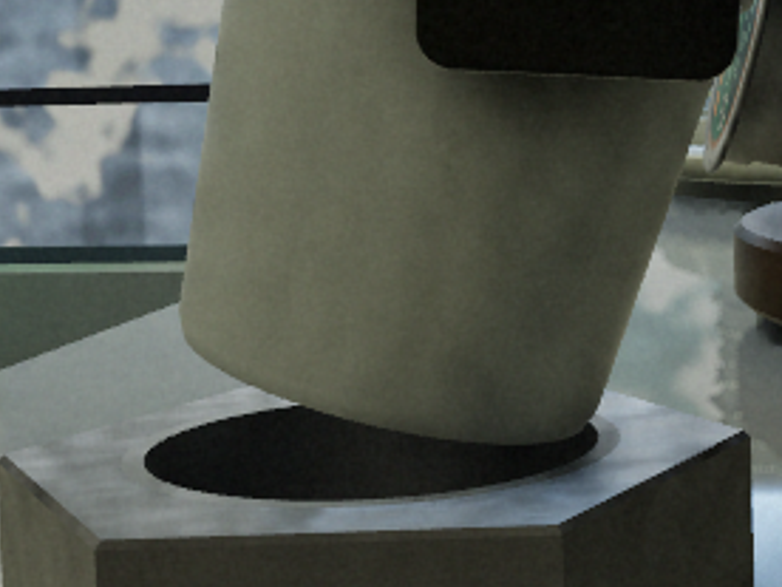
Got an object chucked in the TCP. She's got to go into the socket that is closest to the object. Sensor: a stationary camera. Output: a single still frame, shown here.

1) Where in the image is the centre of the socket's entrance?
(374, 442)
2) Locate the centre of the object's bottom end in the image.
(386, 374)
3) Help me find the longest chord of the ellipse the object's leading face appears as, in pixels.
422 px
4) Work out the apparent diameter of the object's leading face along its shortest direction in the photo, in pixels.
107 px
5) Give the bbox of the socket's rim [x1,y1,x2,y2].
[144, 397, 598, 500]
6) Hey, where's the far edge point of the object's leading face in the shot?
(388, 325)
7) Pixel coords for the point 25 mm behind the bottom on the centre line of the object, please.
(456, 92)
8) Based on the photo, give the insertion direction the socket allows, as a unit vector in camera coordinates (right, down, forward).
[0.03, 1.00, 0.04]
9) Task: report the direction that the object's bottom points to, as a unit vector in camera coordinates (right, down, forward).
[-0.25, 0.97, 0.08]
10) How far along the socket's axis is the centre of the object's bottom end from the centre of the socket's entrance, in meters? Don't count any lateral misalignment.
0.0066 m
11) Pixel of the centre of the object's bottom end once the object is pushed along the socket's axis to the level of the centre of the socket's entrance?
(389, 450)
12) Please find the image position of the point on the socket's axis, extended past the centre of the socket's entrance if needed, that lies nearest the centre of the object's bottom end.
(372, 367)
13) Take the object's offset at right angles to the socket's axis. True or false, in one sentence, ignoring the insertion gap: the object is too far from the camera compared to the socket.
False, it is not too far from the camera.
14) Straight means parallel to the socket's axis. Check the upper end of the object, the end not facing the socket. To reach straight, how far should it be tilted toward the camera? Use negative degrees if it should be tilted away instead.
-5°
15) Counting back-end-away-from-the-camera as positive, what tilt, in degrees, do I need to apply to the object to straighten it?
5 degrees
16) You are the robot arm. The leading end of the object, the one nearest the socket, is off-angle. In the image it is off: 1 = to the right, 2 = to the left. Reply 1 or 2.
2
